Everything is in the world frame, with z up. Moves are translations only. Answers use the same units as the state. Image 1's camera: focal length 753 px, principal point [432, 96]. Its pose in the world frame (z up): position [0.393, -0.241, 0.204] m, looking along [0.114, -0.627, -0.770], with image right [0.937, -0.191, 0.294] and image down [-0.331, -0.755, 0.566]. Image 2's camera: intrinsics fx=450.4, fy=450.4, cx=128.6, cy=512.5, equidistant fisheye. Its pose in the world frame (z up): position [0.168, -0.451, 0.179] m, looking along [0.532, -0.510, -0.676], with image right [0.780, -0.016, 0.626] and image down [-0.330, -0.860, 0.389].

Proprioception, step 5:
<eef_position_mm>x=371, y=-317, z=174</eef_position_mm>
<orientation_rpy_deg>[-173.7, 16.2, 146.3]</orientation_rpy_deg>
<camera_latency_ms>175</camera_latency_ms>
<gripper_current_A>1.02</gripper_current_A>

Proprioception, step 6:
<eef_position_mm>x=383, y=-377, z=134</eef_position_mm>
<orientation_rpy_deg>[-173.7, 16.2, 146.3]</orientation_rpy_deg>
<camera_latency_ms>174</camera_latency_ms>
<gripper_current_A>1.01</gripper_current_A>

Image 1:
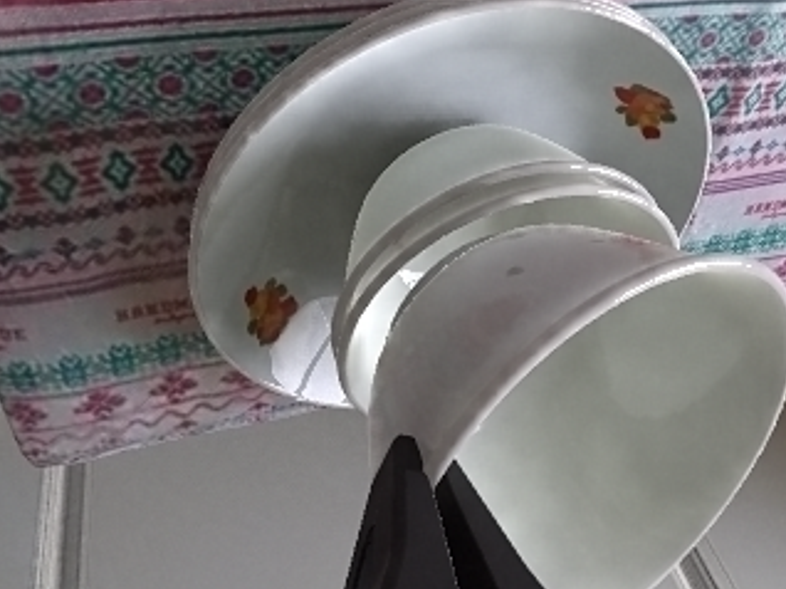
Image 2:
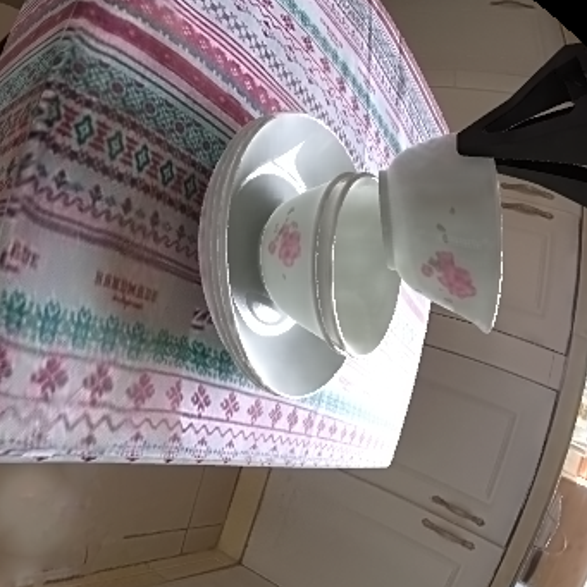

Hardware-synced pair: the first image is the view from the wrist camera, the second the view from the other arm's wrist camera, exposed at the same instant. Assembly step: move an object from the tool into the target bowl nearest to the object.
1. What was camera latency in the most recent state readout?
174 ms
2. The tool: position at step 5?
x=371, y=-317, z=174
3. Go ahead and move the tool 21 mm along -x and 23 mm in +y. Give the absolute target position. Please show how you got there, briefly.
Now at x=383, y=-377, z=134
Move by x=-21, y=23, z=0
x: 383 - 21 = 362
y: -377 + 23 = -354
z: 134 + 0 = 134
Final answer: x=362, y=-354, z=134
